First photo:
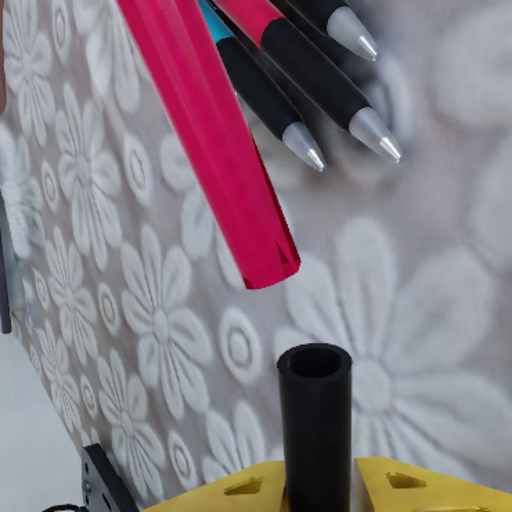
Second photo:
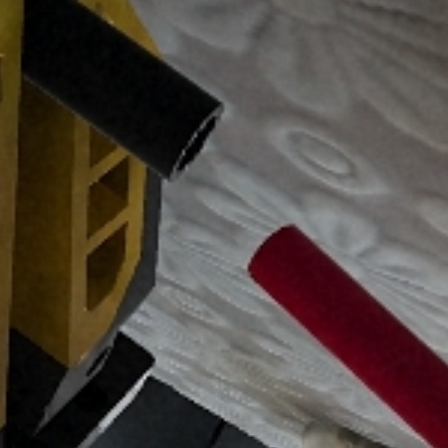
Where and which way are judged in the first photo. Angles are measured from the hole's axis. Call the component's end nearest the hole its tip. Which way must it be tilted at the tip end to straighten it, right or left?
left

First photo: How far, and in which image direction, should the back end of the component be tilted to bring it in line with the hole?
19.0° to the right

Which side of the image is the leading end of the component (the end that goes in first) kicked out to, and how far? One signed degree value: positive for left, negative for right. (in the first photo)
-19.0°

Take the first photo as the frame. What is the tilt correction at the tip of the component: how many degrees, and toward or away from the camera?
6.6° away from the camera

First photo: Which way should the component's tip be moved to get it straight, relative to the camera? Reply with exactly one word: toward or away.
away

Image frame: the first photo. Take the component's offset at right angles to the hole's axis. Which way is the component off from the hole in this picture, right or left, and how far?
Left, 5 mm

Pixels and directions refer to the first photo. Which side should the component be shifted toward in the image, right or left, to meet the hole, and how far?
Right, 5 mm

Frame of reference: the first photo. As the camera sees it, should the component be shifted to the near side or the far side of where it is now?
the far side

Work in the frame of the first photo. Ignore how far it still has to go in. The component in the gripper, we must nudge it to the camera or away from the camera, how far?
Away from the camera, 3 mm.

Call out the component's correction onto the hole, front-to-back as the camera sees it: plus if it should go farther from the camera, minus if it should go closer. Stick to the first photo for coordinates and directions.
+3 mm
